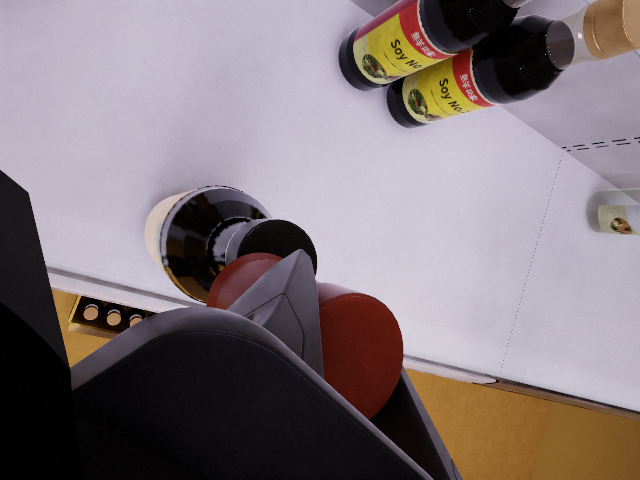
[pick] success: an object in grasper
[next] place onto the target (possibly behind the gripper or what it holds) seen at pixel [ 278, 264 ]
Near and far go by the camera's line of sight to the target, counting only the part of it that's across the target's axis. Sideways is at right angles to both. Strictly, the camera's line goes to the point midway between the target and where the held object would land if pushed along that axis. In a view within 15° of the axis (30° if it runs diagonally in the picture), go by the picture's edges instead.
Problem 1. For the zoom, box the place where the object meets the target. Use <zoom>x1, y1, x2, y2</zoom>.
<zoom>80, 150, 370, 440</zoom>
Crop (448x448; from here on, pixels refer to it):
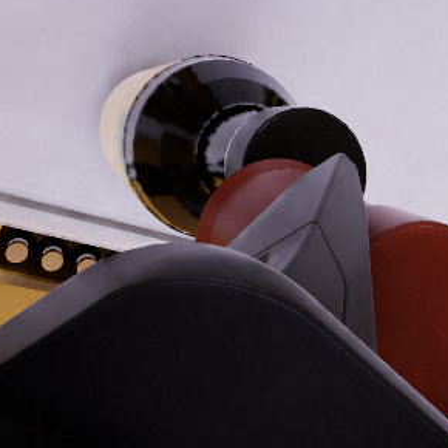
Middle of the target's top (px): (307, 176)
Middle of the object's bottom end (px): (278, 242)
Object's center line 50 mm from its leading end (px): (394, 317)
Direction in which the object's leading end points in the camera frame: [-0.50, -0.10, 0.86]
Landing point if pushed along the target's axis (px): (267, 235)
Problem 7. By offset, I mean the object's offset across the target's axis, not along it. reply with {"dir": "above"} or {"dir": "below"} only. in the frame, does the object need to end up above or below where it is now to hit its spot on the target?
{"dir": "above"}
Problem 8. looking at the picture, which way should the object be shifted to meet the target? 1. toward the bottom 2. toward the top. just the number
2
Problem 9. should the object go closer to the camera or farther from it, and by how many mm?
farther from the camera, 2.2 mm
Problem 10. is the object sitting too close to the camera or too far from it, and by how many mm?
too close to the camera, 2.2 mm
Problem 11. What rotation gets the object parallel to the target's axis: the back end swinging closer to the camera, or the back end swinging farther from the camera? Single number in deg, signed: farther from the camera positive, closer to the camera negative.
-4
